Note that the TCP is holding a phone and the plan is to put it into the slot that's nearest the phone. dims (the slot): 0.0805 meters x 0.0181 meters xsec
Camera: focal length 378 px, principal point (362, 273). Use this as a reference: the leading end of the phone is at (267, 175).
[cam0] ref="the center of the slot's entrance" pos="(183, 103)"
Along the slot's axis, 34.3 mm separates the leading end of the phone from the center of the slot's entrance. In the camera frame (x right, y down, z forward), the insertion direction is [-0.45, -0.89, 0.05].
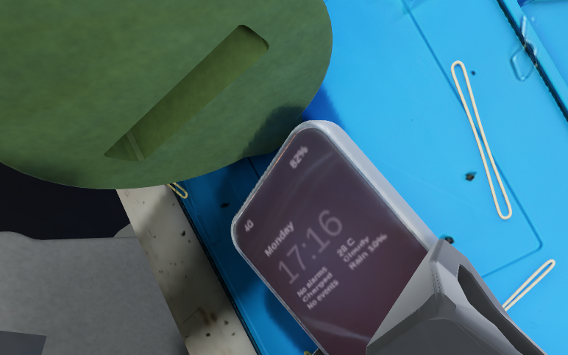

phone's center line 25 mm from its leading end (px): (305, 219)
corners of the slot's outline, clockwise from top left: (101, 156), (242, 22), (273, 46), (141, 162)
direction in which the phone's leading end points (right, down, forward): [-0.65, -0.76, 0.04]
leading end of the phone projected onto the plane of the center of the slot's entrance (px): (233, 105)

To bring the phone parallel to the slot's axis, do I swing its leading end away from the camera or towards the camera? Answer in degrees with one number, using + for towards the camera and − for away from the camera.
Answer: 2

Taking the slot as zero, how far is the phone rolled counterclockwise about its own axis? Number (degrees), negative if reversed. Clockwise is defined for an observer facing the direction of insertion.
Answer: 13

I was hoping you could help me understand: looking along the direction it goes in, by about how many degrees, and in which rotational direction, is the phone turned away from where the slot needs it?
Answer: 13° counterclockwise

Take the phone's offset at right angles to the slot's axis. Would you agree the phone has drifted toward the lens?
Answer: No

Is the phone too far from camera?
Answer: Yes

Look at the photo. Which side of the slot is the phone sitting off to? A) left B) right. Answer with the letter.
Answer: B

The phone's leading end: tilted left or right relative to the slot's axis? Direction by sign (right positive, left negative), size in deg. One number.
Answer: -14

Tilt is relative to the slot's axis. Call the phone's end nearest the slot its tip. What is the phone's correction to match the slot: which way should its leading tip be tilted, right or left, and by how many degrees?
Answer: Right, 14 degrees
